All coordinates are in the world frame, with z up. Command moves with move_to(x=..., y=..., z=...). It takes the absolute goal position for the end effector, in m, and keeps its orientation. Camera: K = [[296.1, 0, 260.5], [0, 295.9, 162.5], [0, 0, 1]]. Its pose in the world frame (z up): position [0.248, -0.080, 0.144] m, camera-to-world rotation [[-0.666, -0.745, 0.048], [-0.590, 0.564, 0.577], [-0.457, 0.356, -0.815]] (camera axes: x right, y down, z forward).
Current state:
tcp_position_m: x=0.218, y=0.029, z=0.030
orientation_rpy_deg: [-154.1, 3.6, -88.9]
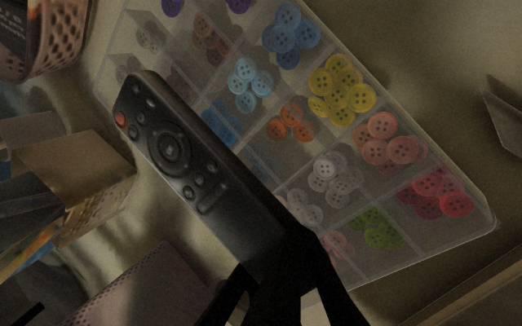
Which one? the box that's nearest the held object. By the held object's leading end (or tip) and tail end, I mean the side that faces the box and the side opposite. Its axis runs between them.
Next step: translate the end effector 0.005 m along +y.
move_to(x=0.218, y=0.034, z=0.030)

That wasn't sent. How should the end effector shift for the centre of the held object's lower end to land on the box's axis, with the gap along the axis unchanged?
move_to(x=0.226, y=0.006, z=0.030)
